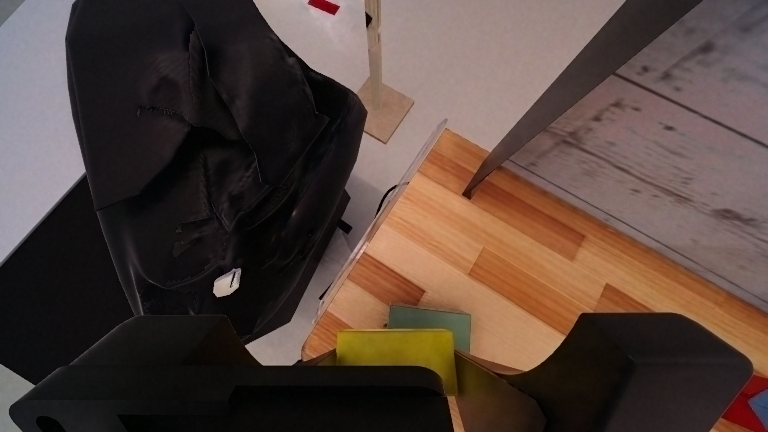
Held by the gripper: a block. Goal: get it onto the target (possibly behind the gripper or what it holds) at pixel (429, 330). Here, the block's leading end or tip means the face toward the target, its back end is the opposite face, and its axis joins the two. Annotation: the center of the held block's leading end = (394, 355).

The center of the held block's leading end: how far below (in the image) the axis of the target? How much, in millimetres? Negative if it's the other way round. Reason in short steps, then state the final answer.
Leading end at (394, 355), target at (429, 330)
Gap along the axis ≈ 33.8 mm
Pushed straight on, it lands at (393, 340)
Its miss has a component of 9.6 px down in the image
Scale that way ≈ 1.48 px/mm
Offset = 9.6 / 1.48 = 6.5 mm
=> 6.5
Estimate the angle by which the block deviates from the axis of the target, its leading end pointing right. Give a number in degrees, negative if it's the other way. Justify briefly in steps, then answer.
Leading end at (394, 355)
20 mm back along its center line: (395, 360)
If it were straight, that would be at (395, 367)
The difference has a component of 0.5 px left
At about 1.91 px/mm, that's 0.5 / 1.91 = 0.3 mm
Its back end leans asin(0.3 / 20) = 1° that way, so its leading end points right
=> 1
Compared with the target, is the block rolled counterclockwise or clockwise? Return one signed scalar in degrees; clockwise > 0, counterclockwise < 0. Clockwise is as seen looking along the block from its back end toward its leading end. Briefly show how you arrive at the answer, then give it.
Across its leading end, its midline runs from (344, 355) to (444, 354)
Matched to the target, that would run from (345, 348) to (445, 361)
So it's rolled about 7° counterclockwise
=> -7
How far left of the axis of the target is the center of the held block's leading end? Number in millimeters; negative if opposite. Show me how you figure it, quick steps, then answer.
Leading end at (394, 355), target at (429, 330)
Gap along the axis ≈ 33.8 mm
Pushed straight on, it lands at (393, 340)
Its miss has a component of 36.4 px left
Scale that way ≈ 1.37 px/mm
Offset = 36.4 / 1.37 = 26.6 mm
=> 26.6
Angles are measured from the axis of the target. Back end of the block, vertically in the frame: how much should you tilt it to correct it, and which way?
9°, down
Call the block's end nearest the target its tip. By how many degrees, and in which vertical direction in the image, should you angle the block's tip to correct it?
9° up
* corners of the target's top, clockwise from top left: (389, 304), (472, 314), (470, 358), (385, 347)
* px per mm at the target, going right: 1.4
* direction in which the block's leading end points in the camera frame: [0.02, 0.37, 0.93]
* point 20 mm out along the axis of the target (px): (434, 337)
